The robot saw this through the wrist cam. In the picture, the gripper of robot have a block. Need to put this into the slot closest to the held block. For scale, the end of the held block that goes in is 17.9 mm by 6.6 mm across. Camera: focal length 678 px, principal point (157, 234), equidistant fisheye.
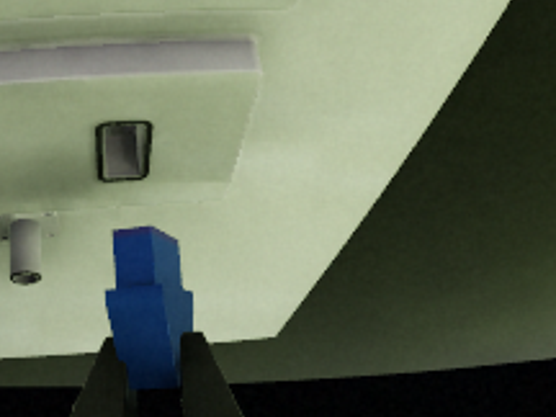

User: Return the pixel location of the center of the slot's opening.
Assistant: (123, 153)
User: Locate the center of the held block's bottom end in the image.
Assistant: (147, 235)
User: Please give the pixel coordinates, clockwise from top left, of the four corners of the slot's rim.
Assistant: (104, 127), (144, 125), (140, 176), (105, 178)
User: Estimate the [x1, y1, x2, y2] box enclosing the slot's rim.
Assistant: [104, 125, 144, 178]
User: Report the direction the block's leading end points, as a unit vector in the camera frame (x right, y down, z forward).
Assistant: [-0.08, -0.98, 0.16]
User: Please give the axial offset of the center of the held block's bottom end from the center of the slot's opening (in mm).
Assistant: 24 mm
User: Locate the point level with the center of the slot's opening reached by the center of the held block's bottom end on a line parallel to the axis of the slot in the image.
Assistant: (135, 118)
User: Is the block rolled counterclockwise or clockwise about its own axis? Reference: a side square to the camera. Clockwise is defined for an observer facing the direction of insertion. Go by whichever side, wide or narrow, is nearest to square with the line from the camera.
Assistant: Counterclockwise
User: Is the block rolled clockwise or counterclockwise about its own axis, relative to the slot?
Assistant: Counterclockwise
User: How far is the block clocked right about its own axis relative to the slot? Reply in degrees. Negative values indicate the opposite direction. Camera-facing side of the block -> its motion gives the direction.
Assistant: -20.6
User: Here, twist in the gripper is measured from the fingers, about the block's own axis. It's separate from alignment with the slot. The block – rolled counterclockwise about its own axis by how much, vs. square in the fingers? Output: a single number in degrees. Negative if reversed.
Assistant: 11.8
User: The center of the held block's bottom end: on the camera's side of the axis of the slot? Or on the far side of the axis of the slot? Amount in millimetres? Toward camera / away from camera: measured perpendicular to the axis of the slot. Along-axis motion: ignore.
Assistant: Camera's side, 12 mm
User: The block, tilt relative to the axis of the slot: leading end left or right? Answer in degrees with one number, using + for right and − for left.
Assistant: 1.2
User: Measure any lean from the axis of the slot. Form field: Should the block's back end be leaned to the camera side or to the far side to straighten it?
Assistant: The back end should be leaned 15.3° to the camera side.
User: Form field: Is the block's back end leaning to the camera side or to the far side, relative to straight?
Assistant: The back end leans 15.3° to the far side.
